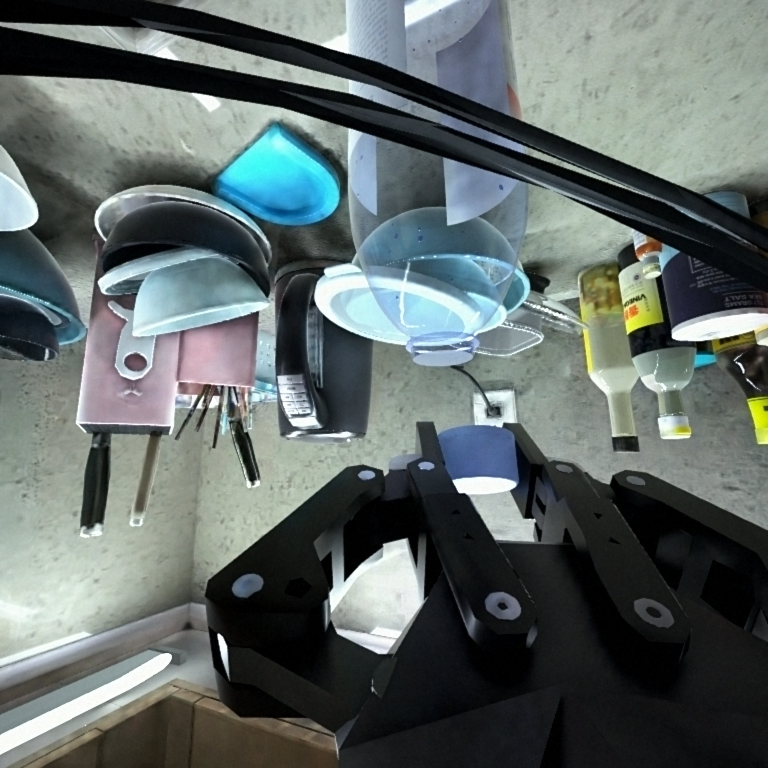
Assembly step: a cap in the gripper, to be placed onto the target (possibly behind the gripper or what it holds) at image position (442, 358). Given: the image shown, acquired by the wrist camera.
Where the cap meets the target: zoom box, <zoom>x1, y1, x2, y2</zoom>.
<zoom>330, 300, 580, 550</zoom>
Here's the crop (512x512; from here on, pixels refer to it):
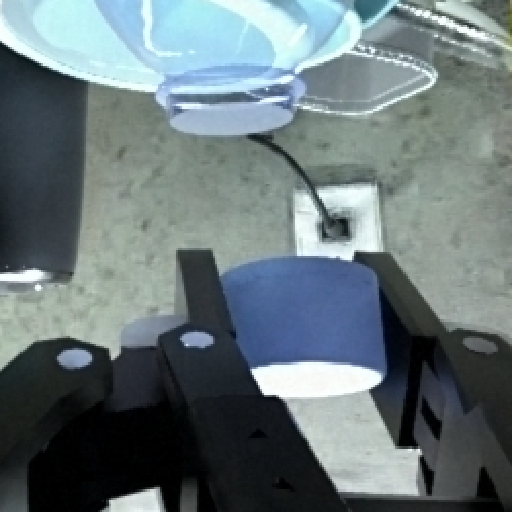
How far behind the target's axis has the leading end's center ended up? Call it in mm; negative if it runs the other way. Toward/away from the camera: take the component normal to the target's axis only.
-2.3
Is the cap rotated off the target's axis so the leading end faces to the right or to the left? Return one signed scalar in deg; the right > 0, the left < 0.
-1
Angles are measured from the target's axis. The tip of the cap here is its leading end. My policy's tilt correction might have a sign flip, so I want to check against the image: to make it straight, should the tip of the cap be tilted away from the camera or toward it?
The tip should be tilted toward the camera.
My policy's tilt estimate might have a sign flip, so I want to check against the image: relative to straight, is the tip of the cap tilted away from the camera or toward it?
The tip is tilted away from the camera.
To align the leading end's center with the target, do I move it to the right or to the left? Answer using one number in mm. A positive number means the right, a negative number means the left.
-10.6
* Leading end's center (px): (294, 283)
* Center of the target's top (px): (230, 120)
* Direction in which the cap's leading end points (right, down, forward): [0.02, -0.89, 0.45]
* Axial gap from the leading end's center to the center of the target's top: 33.5 mm
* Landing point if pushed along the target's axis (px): (284, 114)
